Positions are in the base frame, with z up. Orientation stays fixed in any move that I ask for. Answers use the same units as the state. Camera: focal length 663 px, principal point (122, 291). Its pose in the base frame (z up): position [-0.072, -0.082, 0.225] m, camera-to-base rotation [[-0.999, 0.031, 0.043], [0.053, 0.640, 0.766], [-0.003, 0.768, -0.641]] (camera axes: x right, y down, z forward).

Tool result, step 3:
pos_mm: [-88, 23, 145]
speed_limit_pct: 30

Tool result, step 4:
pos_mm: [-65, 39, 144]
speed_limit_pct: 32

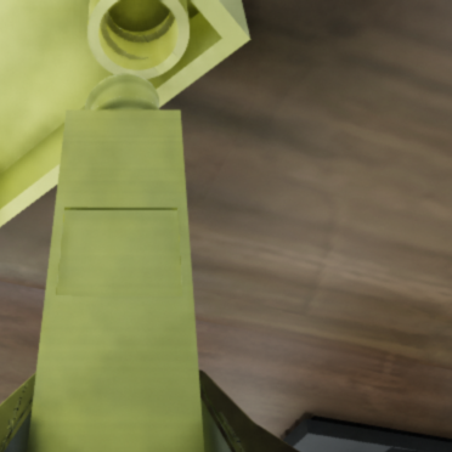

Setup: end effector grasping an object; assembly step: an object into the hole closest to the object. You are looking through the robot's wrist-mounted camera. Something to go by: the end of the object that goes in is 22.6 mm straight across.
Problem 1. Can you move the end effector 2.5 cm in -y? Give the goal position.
[-65, 14, 144]
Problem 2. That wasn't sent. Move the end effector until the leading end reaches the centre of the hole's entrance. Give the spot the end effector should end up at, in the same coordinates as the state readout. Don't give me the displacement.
[-70, 30, 122]
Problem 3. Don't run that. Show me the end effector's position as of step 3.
[-88, 23, 145]
